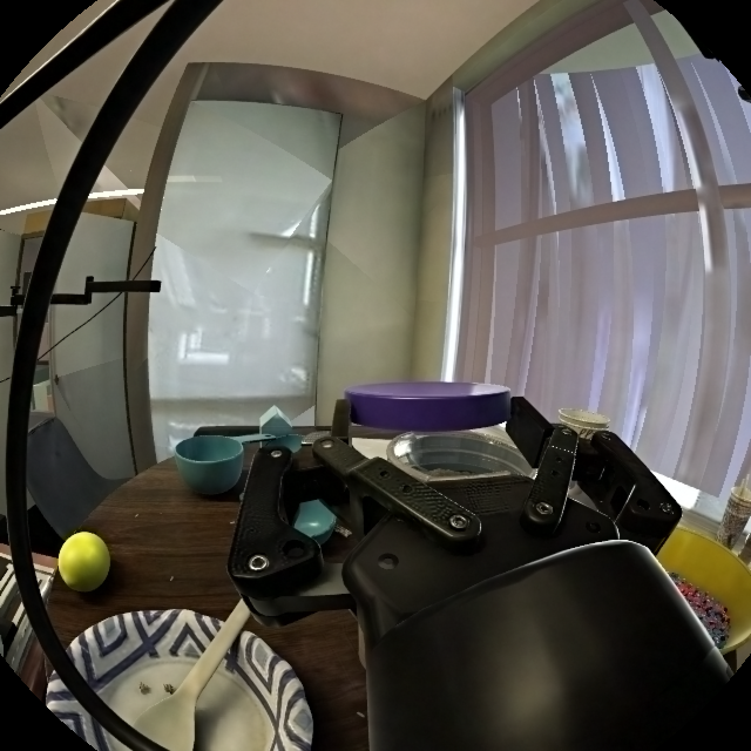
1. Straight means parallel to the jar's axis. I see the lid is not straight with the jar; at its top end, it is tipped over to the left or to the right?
It is tipped to the left.

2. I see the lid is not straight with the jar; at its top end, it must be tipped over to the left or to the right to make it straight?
It must be tipped to the right.

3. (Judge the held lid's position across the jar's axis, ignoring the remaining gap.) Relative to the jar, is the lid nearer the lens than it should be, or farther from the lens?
Farther

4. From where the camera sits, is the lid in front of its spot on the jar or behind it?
behind

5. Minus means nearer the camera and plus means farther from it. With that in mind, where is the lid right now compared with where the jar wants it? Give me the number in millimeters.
+4.9 mm

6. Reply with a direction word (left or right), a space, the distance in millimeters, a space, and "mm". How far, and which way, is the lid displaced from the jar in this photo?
left 24.3 mm

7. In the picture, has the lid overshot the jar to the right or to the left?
It has overshot to the left.

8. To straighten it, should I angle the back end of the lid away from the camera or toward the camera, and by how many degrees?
Toward the camera, 4 degrees
